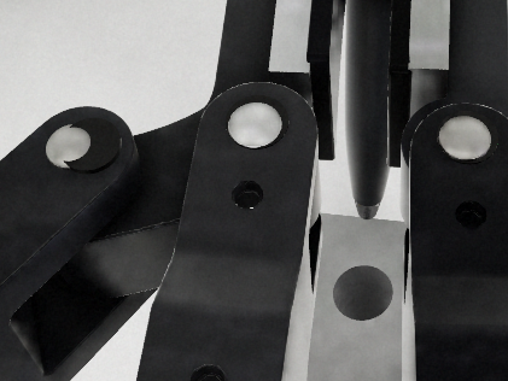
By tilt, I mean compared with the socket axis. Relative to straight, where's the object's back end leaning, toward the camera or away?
It's leaning away from the camera.

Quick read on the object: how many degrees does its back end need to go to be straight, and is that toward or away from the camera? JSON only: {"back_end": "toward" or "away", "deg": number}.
{"back_end": "toward", "deg": 3}

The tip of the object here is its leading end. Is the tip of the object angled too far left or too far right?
Too far left

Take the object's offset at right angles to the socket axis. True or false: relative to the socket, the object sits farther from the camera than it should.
True

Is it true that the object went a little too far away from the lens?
Yes

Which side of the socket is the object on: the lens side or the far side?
the far side

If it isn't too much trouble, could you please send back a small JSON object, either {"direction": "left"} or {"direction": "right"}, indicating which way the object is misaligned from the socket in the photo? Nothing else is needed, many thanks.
{"direction": "right"}

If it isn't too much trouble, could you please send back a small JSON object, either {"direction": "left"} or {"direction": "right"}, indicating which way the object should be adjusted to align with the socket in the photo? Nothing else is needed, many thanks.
{"direction": "left"}

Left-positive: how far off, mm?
-3.8 mm
